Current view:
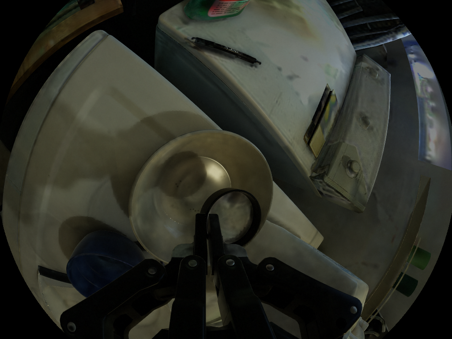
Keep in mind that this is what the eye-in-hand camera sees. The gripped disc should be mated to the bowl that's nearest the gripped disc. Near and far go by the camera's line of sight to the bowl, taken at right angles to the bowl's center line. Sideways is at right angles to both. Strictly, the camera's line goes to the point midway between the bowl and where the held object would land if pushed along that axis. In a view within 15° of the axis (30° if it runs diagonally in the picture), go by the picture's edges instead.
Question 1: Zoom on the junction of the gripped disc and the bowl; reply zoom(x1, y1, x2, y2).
zoom(70, 70, 330, 330)
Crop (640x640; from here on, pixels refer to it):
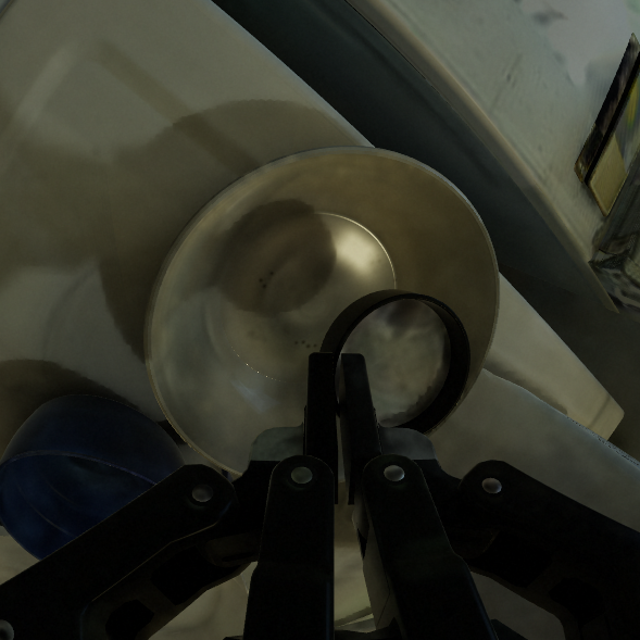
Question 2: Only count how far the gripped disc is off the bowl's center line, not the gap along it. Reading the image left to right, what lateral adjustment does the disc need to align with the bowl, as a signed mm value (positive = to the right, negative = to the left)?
-7.7 mm
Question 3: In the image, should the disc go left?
Yes
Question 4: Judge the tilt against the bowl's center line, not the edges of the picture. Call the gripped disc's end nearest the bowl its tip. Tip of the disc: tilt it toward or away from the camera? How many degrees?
Toward, 10°
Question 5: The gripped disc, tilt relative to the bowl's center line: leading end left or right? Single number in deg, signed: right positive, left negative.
-8
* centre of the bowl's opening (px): (348, 350)
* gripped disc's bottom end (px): (388, 361)
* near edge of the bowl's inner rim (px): (224, 197)
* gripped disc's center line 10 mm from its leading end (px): (402, 370)
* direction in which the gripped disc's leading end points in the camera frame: [-0.44, -0.01, 0.90]
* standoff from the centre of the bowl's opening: 14.0 mm
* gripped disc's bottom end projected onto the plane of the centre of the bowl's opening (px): (370, 343)
